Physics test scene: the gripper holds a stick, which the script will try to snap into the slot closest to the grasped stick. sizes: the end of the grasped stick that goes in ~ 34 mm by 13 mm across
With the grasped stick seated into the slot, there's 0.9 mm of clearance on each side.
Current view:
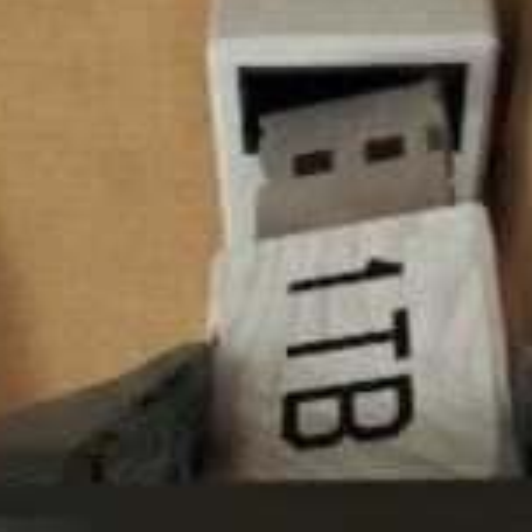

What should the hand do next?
Turn the stick 14° clockwise, as seen from its rear end. Then guide it straight in.

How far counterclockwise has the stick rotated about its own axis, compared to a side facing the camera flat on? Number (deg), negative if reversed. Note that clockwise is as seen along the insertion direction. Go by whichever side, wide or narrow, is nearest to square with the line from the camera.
12

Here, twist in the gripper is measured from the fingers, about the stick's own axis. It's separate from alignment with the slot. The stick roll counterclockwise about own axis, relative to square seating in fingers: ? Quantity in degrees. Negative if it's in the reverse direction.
12
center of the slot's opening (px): (351, 111)
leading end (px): (355, 118)
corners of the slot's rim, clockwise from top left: (247, 74), (457, 71), (451, 145), (252, 148)
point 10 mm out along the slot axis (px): (352, 145)
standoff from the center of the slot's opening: 2 mm
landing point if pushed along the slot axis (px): (355, 111)
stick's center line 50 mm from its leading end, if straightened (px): (359, 315)
